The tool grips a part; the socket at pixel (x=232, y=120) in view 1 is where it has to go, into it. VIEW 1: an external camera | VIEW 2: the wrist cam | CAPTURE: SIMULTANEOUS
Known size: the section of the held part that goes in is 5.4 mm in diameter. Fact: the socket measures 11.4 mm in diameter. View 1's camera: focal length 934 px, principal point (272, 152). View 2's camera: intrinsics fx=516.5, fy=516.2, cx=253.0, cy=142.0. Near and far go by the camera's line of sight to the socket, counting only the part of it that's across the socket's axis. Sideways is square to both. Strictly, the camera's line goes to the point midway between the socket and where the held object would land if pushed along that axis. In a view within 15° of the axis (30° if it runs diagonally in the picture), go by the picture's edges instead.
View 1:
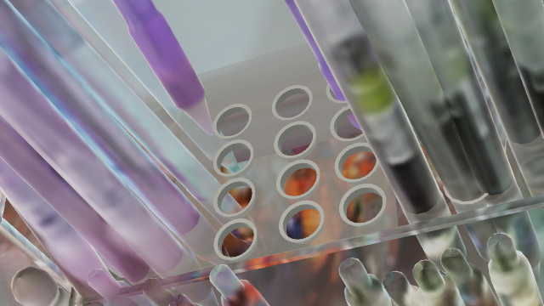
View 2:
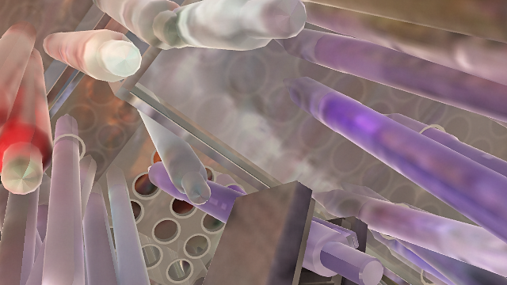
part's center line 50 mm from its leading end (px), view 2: (190, 187)
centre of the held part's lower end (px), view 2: (149, 168)
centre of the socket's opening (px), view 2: (166, 158)
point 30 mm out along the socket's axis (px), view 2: (181, 184)
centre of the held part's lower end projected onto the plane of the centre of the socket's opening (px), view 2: (147, 165)
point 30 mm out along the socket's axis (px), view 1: (189, 61)
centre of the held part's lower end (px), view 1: (212, 135)

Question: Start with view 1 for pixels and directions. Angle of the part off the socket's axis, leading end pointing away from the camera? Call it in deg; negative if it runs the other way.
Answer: -13

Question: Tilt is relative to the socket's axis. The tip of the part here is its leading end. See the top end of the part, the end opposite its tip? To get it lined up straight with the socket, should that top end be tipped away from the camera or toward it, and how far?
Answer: Toward the camera, 13 degrees.
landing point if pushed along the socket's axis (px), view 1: (217, 141)
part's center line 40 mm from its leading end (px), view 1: (151, 33)

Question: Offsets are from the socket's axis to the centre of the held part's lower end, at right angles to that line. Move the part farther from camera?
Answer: Yes

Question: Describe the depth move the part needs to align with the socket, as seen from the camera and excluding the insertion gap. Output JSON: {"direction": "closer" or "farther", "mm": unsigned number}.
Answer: {"direction": "farther", "mm": 3.7}

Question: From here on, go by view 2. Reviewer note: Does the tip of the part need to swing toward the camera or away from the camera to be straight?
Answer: The tip needs to swing 8° toward the camera.

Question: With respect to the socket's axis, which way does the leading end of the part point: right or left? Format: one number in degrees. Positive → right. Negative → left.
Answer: -12
